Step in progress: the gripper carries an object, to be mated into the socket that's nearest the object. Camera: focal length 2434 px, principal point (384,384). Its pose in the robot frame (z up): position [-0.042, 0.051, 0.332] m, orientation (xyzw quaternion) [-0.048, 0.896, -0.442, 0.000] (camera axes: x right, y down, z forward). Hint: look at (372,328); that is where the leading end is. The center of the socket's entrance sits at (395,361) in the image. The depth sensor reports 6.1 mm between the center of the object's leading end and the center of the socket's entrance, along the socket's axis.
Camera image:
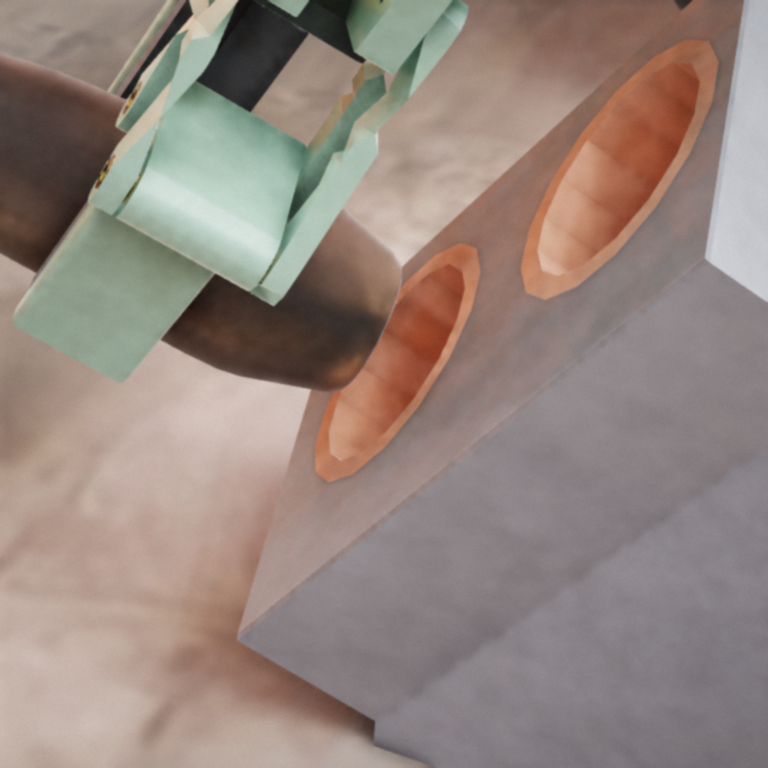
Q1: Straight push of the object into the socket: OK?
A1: Not yet. Tilt the object's tail end 7 degrees up in the image and 6 degrees toward the camera, pivoting on its leading end. Shift the object 3 mm down in the image and 4 mm toward the camera. Then slide it straight in.
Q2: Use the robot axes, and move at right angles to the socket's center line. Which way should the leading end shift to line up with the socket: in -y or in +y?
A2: +y
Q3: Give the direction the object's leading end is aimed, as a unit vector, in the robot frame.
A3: [-0.91, 0.02, -0.42]
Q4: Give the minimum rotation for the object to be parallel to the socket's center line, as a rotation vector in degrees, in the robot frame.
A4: [-1, -9, 1]
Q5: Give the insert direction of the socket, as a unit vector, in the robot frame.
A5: [-0.83, 0.00, -0.56]
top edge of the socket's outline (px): (457,264)
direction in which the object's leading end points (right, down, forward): [0.88, 0.43, 0.20]
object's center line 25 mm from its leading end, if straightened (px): (261,256)
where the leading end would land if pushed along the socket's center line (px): (398,345)
